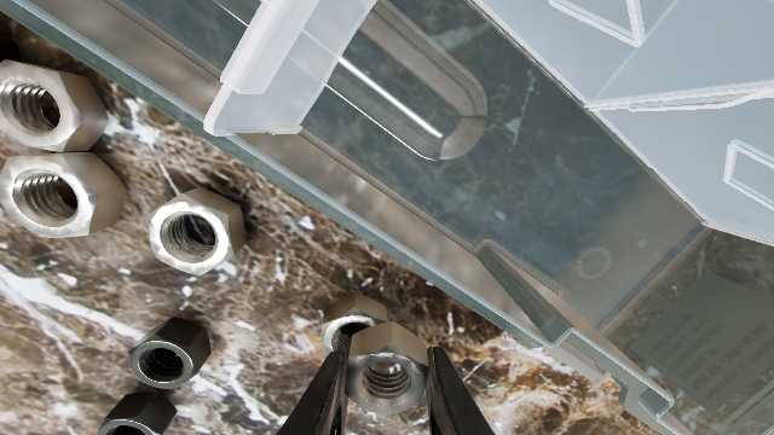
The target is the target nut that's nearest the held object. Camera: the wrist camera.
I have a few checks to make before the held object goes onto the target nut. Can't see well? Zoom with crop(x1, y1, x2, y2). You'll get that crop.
crop(260, 225, 470, 435)
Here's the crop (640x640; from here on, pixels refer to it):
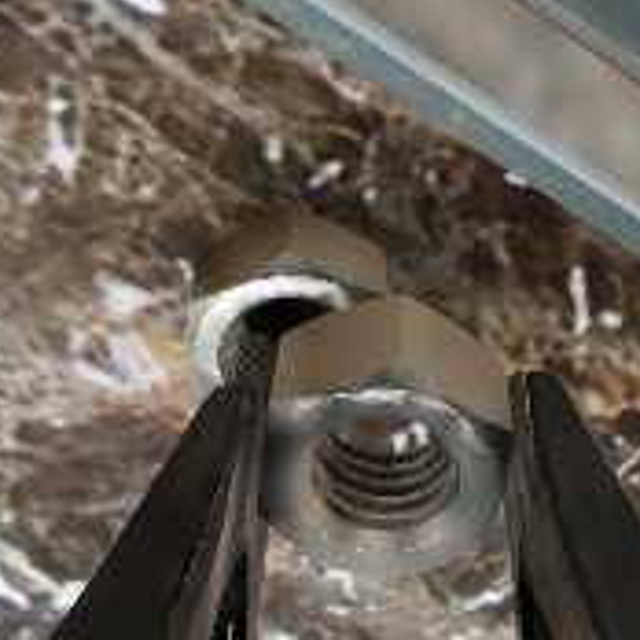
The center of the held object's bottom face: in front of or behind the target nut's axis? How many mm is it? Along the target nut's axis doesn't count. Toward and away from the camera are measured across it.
1.4 mm in front
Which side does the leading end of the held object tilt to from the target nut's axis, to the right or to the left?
Right
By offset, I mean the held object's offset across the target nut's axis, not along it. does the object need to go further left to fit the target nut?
yes
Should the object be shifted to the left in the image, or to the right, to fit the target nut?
It should be shifted to the left.
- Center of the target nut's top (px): [289, 357]
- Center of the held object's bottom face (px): [384, 391]
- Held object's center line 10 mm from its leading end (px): [383, 465]
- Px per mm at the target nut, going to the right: 8.6
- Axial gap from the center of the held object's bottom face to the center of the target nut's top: 8.1 mm
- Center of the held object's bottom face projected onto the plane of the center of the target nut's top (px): [379, 341]
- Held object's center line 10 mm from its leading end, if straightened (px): [392, 464]
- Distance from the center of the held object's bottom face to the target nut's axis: 10.7 mm
